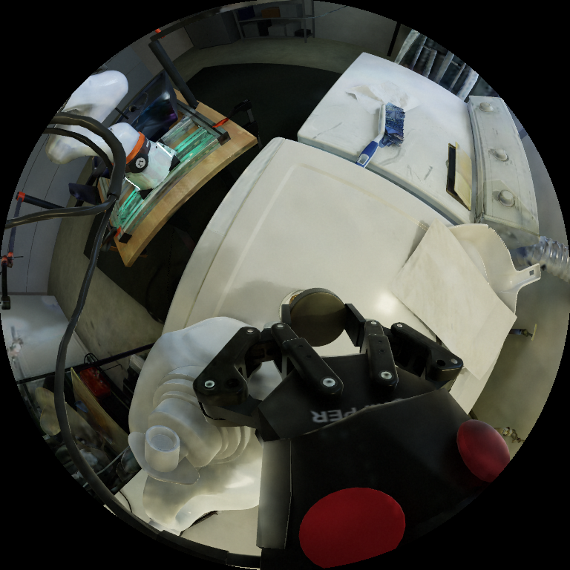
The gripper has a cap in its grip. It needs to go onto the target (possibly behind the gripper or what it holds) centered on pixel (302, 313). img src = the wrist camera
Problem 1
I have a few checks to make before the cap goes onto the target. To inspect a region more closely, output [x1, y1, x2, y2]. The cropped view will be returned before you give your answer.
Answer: [260, 240, 370, 350]
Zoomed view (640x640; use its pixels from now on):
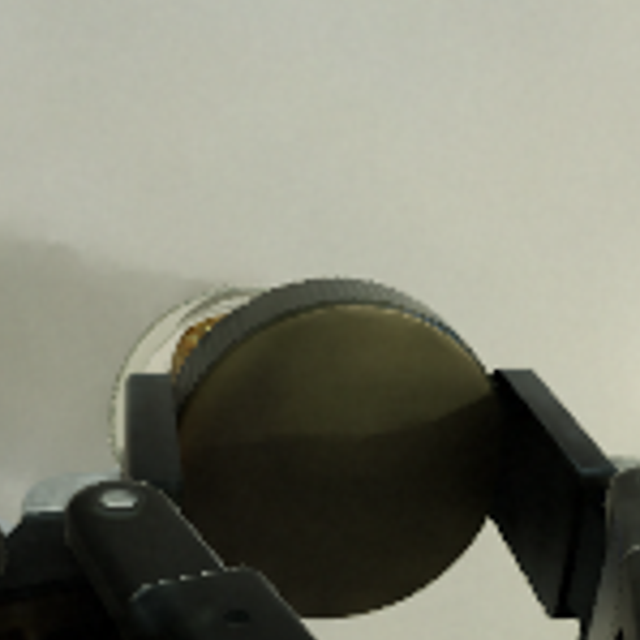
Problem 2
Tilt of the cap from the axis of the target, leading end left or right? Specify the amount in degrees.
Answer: left, 8°
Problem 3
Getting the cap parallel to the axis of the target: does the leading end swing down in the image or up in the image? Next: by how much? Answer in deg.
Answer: down, 14°
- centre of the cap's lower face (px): (325, 437)
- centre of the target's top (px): (244, 426)
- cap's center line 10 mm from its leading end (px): (338, 463)
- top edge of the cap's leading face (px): (334, 275)
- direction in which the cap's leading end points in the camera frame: [-0.04, -0.22, 0.97]
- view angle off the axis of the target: 7°
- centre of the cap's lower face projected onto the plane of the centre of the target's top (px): (320, 427)
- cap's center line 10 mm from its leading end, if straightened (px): (329, 446)
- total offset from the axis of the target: 12.5 mm
